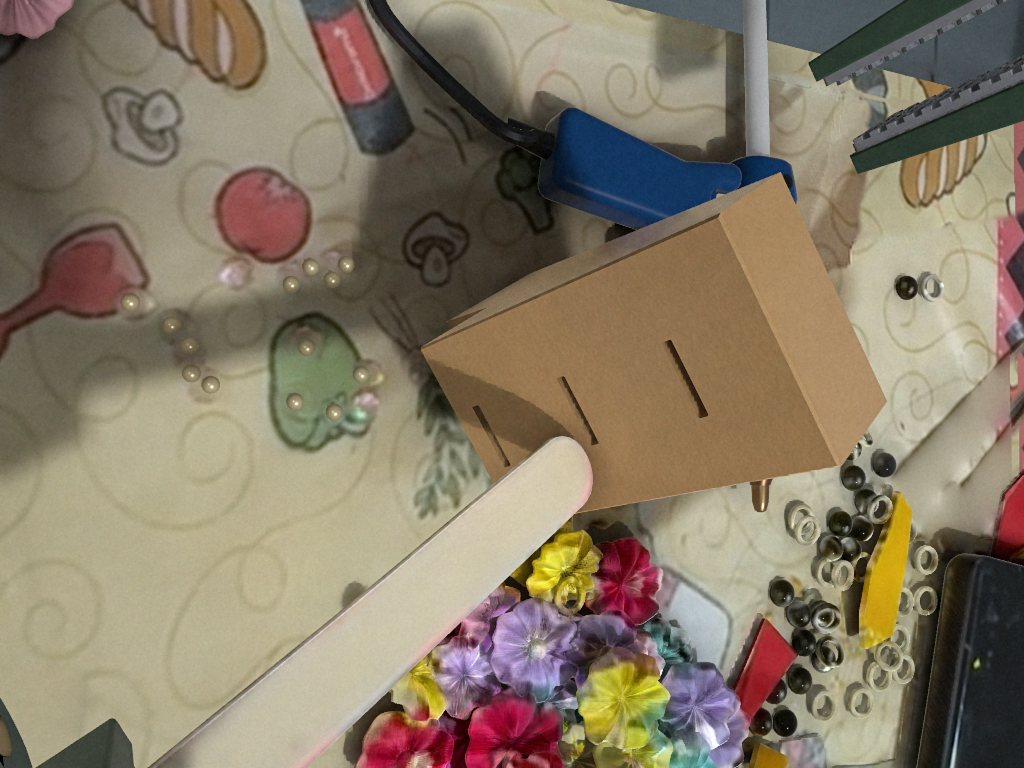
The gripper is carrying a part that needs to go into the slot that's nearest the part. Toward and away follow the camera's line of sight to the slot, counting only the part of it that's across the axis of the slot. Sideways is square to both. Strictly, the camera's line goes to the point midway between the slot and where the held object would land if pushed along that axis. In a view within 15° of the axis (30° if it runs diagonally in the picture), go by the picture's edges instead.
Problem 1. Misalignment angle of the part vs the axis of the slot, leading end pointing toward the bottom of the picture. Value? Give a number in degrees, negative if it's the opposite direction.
0
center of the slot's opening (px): [577, 411]
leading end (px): [584, 455]
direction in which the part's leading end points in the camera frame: [0.60, -0.42, 0.68]
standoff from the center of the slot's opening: 2 mm
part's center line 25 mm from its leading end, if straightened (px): [509, 523]
